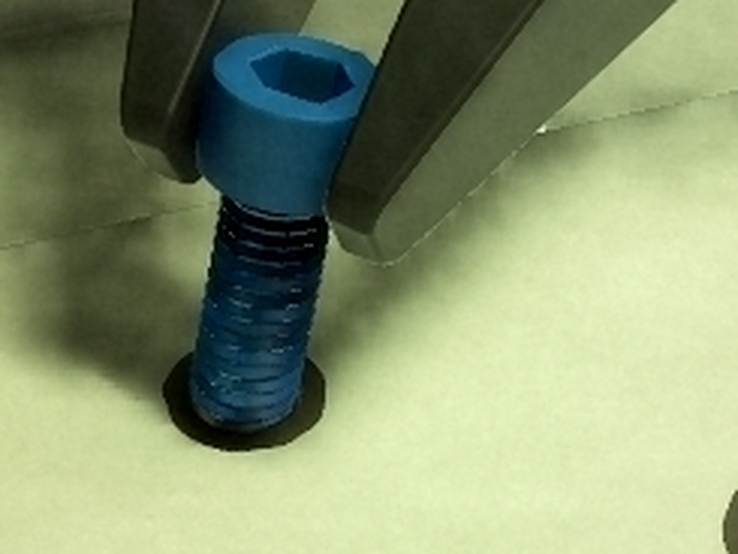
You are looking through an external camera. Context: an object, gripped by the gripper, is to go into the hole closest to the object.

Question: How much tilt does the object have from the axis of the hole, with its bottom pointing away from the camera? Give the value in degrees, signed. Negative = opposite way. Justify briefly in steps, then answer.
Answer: If it were straight, the object would be seen about 47° from end-on
It's seen about 54° from end-on
Its back end leans 54 - 47 = 7° away from the camera, so its bottom points toward the camera
Answer: -7

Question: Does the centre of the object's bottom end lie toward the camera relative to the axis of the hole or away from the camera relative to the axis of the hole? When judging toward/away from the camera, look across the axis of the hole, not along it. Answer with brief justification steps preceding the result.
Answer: Bottom at x=242, y=396, hole at x=245, y=392
Gap along the axis ≈ 2.0 mm
Pushed straight in, it lands at x=241, y=415
Its miss has a component of 23.1 px toward the camera
Scale that way ≈ 8.98 px/mm
Offset = 23.1 / 8.98 = 2.6 mm
Answer: Toward

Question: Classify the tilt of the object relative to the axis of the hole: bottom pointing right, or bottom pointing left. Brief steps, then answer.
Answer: Bottom at x=242, y=396
20 mm back along its center line: x=283, y=172
If it were straight, that would be at x=246, y=188
The difference has a component of 37.0 px right
At about 14.05 px/mm, that's 37.0 / 14.05 = 2.6 mm
Its back end leans asin(2.6 / 20) = 7° that way, so its bottom points left
Answer: Left

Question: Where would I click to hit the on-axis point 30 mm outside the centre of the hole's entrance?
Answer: x=253, y=75
